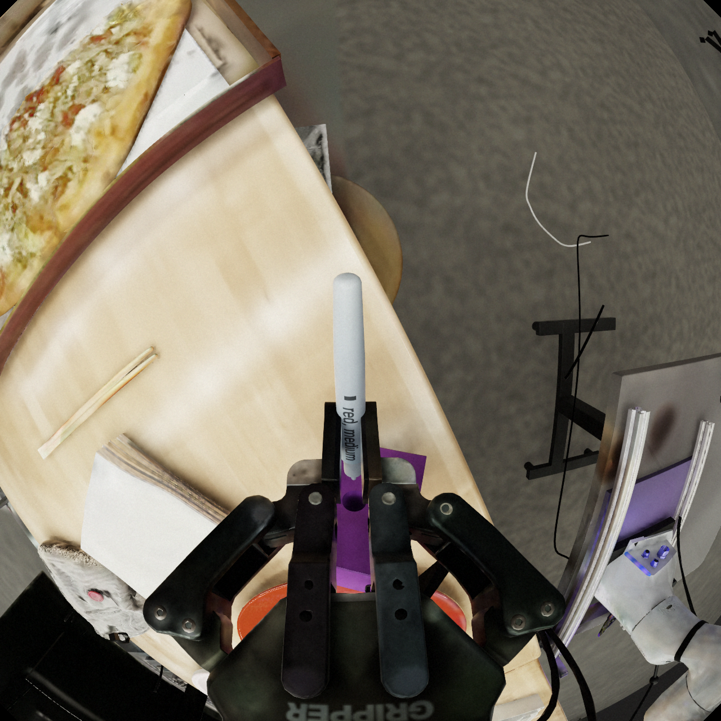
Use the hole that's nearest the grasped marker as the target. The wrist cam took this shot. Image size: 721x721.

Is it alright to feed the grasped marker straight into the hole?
Yes. It's lined up and straight, so guide it straight in.
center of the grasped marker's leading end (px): (353, 478)
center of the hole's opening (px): (354, 500)
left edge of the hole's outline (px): (341, 500)
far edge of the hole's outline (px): (354, 490)
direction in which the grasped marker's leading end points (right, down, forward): [0.00, 0.77, 0.63]
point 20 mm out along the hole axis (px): (354, 482)
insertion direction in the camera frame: [-0.01, 0.79, 0.62]
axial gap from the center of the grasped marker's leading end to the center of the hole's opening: 24 mm
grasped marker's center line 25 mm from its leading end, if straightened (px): (353, 449)
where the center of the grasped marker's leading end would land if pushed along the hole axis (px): (354, 500)
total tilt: 1.3°
